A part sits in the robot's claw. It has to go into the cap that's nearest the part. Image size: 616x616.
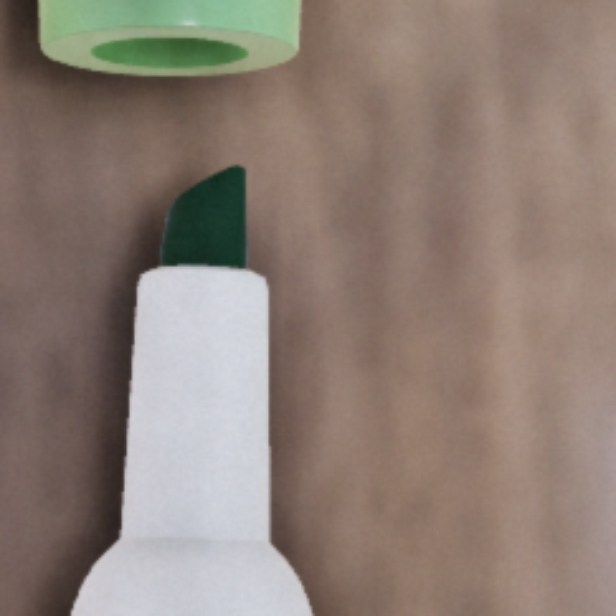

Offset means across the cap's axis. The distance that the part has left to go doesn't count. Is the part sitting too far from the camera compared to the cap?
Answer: Yes

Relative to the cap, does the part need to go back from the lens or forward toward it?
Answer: Forward toward the lens, 1.5 mm.

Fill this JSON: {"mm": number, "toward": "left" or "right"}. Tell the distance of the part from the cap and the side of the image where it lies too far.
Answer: {"mm": 3.1, "toward": "right"}

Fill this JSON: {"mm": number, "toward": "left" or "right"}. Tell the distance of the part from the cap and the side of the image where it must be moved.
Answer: {"mm": 3.1, "toward": "left"}

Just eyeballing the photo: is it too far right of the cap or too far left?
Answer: It's too far right.
